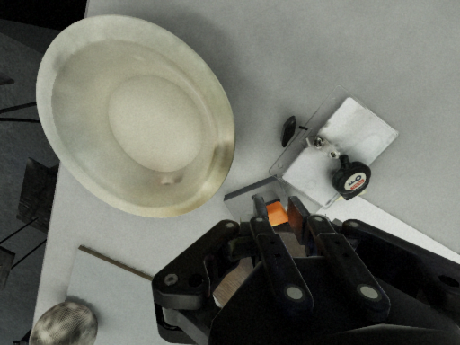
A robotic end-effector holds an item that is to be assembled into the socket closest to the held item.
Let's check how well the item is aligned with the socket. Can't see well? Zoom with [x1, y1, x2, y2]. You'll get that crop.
[220, 140, 320, 240]
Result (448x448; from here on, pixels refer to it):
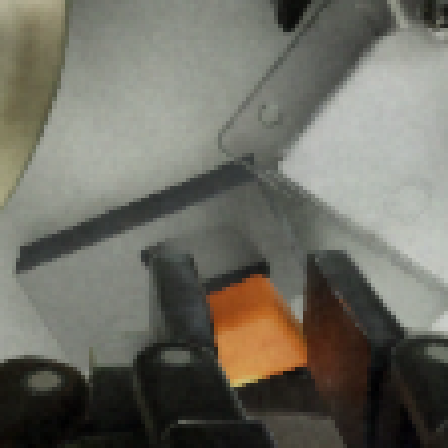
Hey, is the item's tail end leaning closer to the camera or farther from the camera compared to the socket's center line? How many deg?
farther, 1°
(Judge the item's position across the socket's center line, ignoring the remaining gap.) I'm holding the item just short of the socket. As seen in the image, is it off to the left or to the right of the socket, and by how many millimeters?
To the right, 5 mm
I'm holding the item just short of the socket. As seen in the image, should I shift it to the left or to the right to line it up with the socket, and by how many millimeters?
To the left, 5 mm
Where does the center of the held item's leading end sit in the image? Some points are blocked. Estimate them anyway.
(235, 316)
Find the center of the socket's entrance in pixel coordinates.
(205, 264)
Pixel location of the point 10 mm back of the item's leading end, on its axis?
(240, 349)
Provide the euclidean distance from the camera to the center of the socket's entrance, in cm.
20.7 cm
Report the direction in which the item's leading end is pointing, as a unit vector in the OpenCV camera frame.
[0.09, -0.45, 0.89]
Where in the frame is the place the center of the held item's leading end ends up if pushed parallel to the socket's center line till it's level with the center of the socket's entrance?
(229, 260)
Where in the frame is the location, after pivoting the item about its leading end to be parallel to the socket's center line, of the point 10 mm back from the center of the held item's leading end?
(238, 348)
